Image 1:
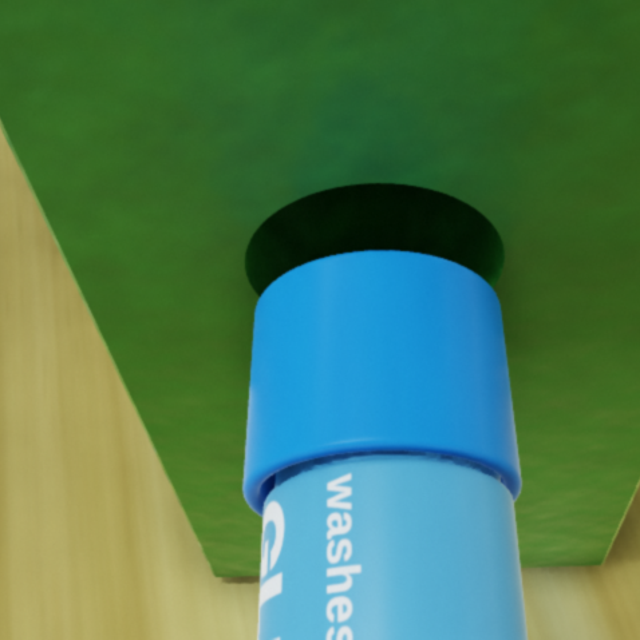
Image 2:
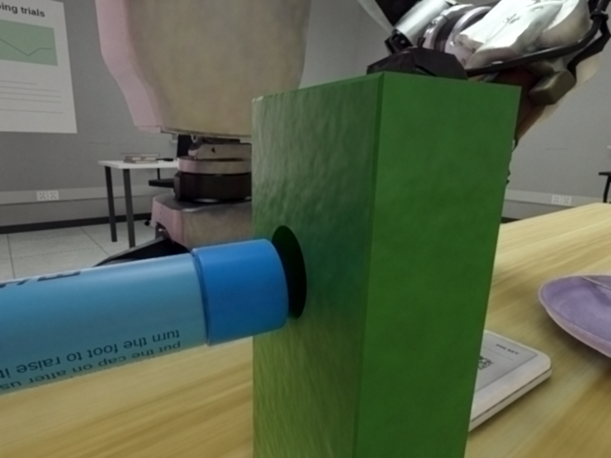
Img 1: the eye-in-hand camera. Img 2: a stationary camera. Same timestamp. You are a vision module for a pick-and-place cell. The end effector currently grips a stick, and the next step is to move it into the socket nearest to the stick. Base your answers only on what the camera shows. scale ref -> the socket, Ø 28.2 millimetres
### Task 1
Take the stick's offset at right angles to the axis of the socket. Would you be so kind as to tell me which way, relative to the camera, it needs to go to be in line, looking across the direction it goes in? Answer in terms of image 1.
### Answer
Toward the camera

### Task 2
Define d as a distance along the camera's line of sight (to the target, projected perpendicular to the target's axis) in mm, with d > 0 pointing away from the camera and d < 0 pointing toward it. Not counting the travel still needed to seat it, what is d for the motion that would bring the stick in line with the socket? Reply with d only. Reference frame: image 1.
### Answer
-2.7

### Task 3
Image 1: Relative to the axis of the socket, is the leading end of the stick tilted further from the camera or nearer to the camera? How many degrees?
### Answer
3.3° nearer

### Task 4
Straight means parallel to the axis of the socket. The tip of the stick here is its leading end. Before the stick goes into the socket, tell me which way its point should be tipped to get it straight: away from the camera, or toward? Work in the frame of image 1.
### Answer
Away

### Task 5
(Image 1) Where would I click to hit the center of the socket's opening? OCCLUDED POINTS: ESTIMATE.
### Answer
[374, 267]

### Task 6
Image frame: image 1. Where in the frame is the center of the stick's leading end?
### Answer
[377, 314]

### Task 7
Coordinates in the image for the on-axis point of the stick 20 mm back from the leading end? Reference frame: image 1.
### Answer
[382, 492]

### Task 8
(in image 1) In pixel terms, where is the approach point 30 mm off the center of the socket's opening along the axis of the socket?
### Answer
[383, 533]

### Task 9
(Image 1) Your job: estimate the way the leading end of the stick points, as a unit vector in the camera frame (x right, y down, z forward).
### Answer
[-0.01, -0.83, 0.56]

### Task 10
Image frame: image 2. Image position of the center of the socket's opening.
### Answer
[286, 272]

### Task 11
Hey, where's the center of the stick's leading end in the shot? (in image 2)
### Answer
[271, 283]

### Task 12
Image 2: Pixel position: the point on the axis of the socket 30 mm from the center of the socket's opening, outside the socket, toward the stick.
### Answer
[179, 286]

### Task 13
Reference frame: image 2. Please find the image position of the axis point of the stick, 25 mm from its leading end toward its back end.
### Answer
[182, 300]

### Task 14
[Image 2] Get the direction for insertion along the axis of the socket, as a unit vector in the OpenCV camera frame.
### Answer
[0.91, -0.08, 0.42]

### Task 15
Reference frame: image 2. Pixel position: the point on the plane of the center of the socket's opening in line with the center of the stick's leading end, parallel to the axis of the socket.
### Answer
[286, 281]

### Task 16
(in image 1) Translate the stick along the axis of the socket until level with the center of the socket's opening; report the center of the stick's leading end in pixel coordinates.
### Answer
[376, 281]
